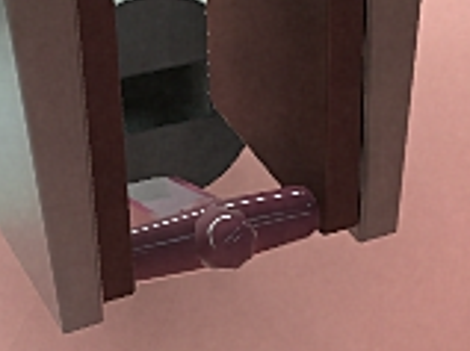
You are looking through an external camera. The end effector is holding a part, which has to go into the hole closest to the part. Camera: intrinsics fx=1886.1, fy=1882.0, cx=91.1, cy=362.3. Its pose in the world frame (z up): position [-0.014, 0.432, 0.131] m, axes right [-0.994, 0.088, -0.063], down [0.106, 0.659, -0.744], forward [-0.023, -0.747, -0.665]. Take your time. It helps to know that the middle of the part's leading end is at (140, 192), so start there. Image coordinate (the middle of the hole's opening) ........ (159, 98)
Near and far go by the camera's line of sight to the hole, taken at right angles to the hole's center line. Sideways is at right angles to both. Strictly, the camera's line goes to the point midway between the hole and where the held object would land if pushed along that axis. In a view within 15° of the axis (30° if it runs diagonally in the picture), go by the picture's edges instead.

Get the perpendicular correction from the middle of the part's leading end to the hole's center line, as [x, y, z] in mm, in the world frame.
[-3.4, -4.0, 7.1]
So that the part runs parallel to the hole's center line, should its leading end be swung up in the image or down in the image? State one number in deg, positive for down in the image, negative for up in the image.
-1.9
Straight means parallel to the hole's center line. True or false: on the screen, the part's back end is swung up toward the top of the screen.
True
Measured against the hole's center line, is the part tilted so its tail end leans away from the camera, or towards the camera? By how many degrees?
Towards, 1.3°
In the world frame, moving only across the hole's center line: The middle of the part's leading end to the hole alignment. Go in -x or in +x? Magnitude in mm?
-x, 3.4 mm
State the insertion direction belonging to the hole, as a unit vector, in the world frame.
[0.17, -0.89, -0.42]
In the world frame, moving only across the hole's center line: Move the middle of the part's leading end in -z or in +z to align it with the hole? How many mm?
+z, 7.1 mm
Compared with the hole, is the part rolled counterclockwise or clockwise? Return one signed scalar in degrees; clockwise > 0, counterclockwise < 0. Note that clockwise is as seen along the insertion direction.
-1.5
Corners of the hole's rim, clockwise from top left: (106, 81), (202, 60), (211, 115), (116, 136)
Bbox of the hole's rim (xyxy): [106, 60, 211, 136]
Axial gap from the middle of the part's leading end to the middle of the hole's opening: 3.2 mm
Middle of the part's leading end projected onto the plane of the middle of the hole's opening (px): (132, 186)
